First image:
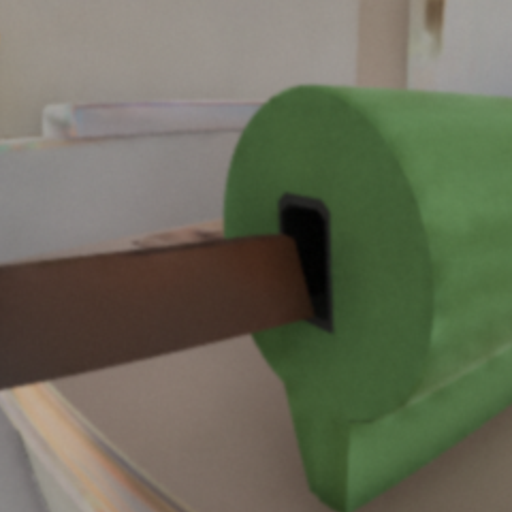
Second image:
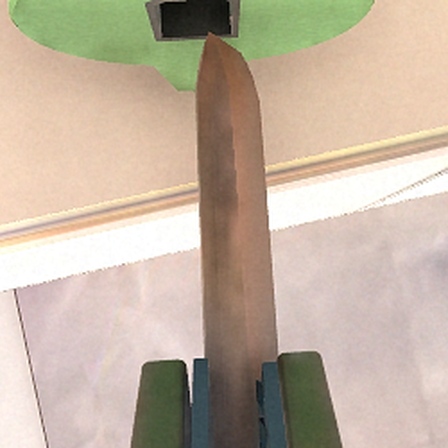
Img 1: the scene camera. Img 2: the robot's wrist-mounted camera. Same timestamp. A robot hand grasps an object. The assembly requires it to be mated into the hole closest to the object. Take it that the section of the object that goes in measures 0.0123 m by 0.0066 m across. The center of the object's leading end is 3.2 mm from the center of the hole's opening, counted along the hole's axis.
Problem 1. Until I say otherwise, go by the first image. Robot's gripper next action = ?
Tilt the object's back end 2.3° down in the image, pivoting on its leading end. Turn it 24.6° clockwise, as seen from its back end. Shift the object 0.2 cm up in the image and 0.4 cm away from the camera. Then slide it straight in.
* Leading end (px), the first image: (303, 274)
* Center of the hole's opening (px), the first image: (304, 261)
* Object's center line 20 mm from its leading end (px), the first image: (173, 299)
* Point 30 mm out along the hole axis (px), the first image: (112, 303)
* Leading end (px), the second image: (224, 41)
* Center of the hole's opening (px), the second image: (194, 19)
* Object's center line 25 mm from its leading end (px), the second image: (233, 212)
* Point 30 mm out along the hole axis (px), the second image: (207, 226)
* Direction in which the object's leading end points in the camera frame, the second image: [-0.05, -1.00, 0.02]
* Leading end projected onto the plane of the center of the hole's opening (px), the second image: (223, 19)
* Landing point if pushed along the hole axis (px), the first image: (321, 270)
